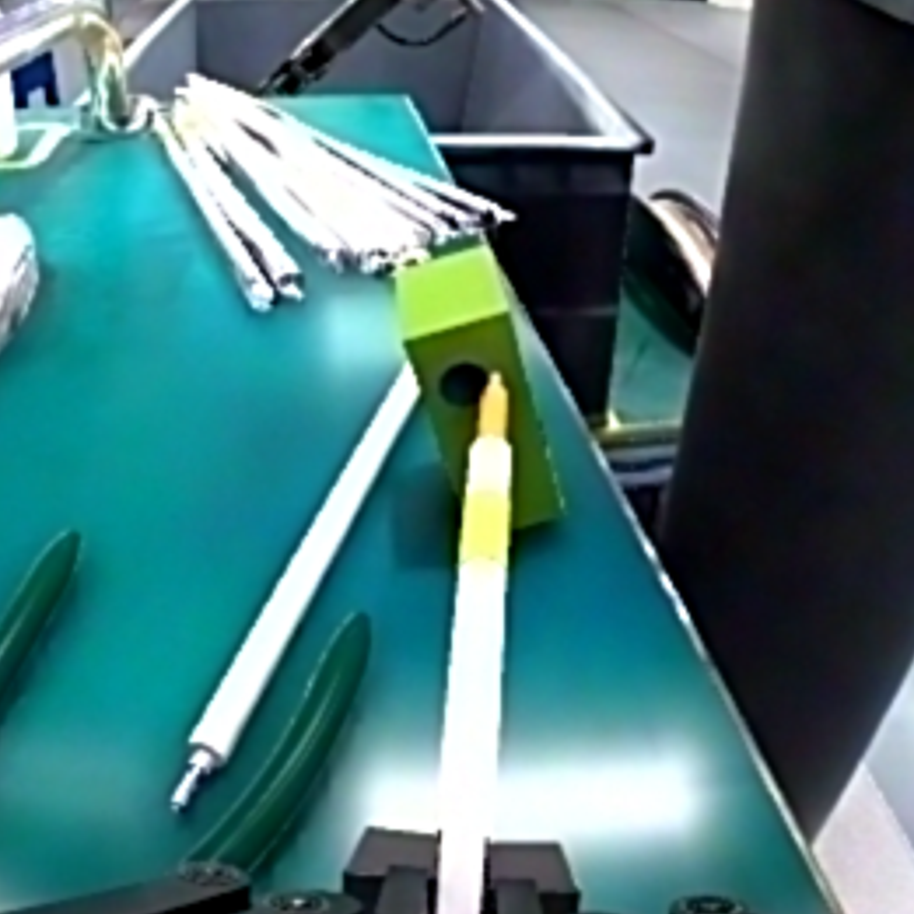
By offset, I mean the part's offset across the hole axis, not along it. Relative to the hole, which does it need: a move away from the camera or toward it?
away
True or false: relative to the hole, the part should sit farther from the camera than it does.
True
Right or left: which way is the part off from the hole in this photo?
It's off to the right.
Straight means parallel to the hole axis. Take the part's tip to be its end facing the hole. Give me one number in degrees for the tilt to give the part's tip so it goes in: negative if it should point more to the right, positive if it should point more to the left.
+10°
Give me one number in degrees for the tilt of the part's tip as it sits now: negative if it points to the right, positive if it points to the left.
-10°
